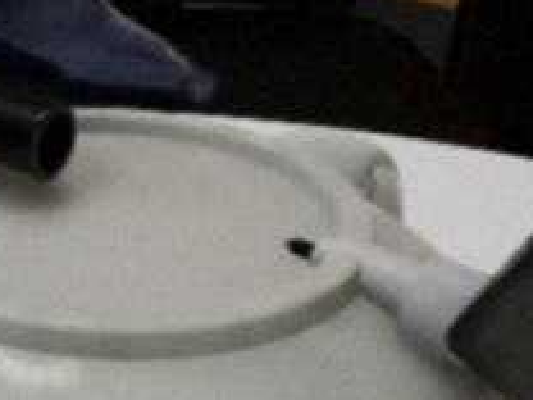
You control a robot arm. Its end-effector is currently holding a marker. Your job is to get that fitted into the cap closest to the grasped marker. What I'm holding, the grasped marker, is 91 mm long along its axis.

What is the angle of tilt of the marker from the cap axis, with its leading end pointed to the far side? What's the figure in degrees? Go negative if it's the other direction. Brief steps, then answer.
If it were straight, the marker would be seen about 70° from end-on
It's seen about 73° from end-on
Its back end leans 73 - 70 = 3° to the far side, so its leading end points to the near side
Answer: -3

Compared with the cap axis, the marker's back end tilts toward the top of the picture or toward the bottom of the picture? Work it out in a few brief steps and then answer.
Leading end at (284, 241)
10 mm back along its center line: (365, 274)
If it were straight, that would be at (367, 266)
The difference has a component of 8.1 px toward the bottom of the picture
At about 9.0 px/mm, that's 8.1 / 9.0 = 0.9 mm
Its back end leans asin(0.9 / 10) = 5° that way, so its leading end points toward the top of the picture
Answer: Down

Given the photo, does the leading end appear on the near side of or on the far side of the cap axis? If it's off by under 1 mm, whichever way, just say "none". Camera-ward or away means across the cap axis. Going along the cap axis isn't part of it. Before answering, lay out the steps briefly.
Leading end at (284, 241), cap at (54, 143)
Gap along the axis ≈ 28.9 mm
Pushed straight in, it lands at (77, 178)
Its miss has a component of 31.8 px to the far side
Scale that way ≈ 3.97 px/mm
Offset = 31.8 / 3.97 = 8.0 mm
Answer: Far side

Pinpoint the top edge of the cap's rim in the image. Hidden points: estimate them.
(63, 114)
